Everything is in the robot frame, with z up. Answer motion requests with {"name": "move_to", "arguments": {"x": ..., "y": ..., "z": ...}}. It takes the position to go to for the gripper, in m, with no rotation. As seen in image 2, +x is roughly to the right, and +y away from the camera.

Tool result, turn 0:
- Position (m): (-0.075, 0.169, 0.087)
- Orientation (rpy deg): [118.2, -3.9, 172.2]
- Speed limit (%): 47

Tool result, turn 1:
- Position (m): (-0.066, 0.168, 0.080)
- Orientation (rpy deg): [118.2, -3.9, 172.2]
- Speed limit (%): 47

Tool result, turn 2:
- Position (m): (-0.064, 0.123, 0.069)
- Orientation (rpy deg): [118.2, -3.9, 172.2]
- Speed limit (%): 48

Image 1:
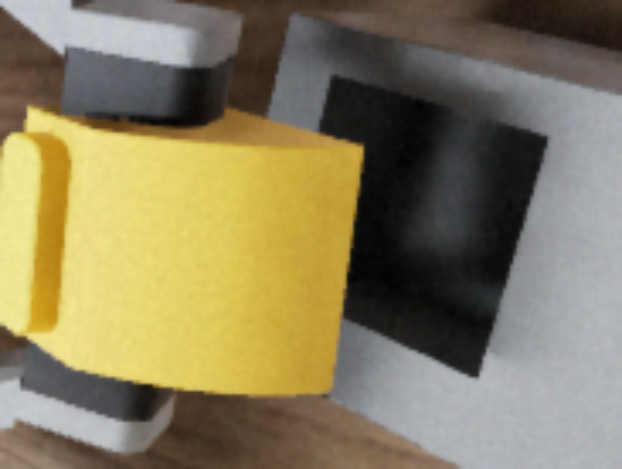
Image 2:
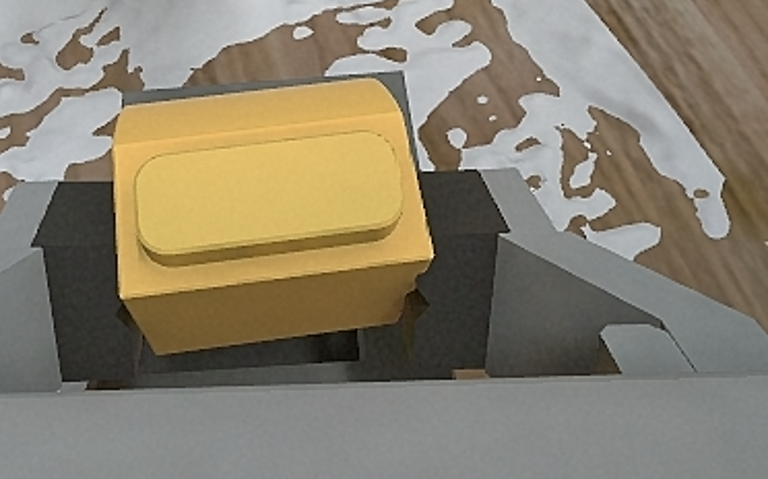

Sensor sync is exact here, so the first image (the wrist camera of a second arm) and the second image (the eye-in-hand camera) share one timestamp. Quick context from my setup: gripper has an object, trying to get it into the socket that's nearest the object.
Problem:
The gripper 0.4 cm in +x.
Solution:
{"name": "move_to", "arguments": {"x": -0.060, "y": 0.123, "z": 0.069}}

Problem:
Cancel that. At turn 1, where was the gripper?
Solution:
(-0.066, 0.168, 0.080)

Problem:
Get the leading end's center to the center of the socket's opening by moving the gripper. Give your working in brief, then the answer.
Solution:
Now at (-0.064, 0.123, 0.069)
Move by (-0.003, 0.005, -0.020)
x: -0.064 - 0.003 = -0.067
y: 0.123 + 0.005 = 0.128
z: 0.069 - 0.020 = 0.049
Answer: {"name": "move_to", "arguments": {"x": -0.067, "y": 0.128, "z": 0.049}}
